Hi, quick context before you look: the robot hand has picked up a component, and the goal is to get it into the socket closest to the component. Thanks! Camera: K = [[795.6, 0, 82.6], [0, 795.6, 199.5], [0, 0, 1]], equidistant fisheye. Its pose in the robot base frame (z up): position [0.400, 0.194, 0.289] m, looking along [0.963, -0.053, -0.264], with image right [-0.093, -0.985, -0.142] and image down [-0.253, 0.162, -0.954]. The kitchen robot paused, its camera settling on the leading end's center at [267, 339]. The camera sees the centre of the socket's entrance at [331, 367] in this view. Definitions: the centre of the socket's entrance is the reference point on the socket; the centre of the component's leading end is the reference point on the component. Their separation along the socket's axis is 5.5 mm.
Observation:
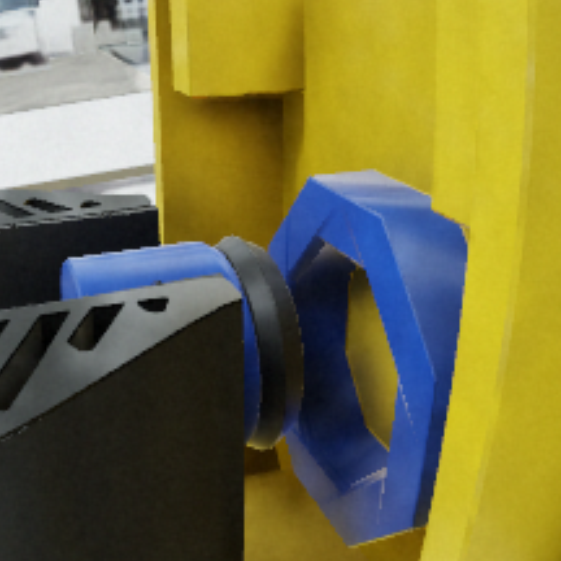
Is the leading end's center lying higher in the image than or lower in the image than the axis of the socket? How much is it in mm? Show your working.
Leading end at [267, 339], socket at [331, 367]
Gap along the axis ≈ 5.5 mm
Pushed straight in, it lands at [315, 331]
Its miss has a component of 38.8 px toward the top of the picture
Scale that way ≈ 9.69 px/mm
Offset = 38.8 / 9.69 = 4.0 mm
Final answer: 4.0 mm higher
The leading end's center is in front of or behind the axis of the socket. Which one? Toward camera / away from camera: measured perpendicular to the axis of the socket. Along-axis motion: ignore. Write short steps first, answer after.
Leading end at [267, 339], socket at [331, 367]
Gap along the axis ≈ 5.5 mm
Pushed straight in, it lands at [315, 331]
Its miss has a component of 10.5 px away from the viewer
Scale that way ≈ 3.98 px/mm
Offset = 10.5 / 3.98 = 2.6 mm
Final answer: behind
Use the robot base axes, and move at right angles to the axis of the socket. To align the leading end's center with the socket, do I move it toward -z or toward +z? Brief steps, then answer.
Move toward the bottom of the picture ≈ 4.0 mm, along [-0.48, 0.04, -0.88]
Move away from the viewer ≈ -2.6 mm, along [0.88, 0.11, -0.47]
z: 4.0 × -0.88 + -2.6 × -0.47 = -2.3 mm
Final answer: -z
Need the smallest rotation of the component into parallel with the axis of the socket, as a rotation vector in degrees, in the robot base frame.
[2, 0, 0]
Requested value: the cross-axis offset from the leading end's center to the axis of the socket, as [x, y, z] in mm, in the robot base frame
[-4.2, -0.1, -2.3]
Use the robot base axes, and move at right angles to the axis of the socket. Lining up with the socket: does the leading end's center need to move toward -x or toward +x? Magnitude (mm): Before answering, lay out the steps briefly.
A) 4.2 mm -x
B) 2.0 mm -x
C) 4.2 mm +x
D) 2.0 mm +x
Move toward the bottom of the picture ≈ 4.0 mm, along [-0.48, 0.04, -0.88]
Move away from the viewer ≈ -2.6 mm, along [0.88, 0.11, -0.47]
x: 4.0 × -0.48 + -2.6 × 0.88 = -4.2 mm
Final answer: A
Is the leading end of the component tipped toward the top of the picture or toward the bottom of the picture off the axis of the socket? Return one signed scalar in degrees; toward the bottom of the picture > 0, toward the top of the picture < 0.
-1
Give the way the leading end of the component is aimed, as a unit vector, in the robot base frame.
[0.07, -1.00, -0.06]
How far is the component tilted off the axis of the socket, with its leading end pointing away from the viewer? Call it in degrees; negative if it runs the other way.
-1
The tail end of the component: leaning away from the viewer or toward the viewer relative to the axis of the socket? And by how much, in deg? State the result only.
1° away
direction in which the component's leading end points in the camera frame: [0.98, -0.12, 0.13]
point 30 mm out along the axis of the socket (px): [34, 414]
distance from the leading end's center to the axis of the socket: 4.8 mm
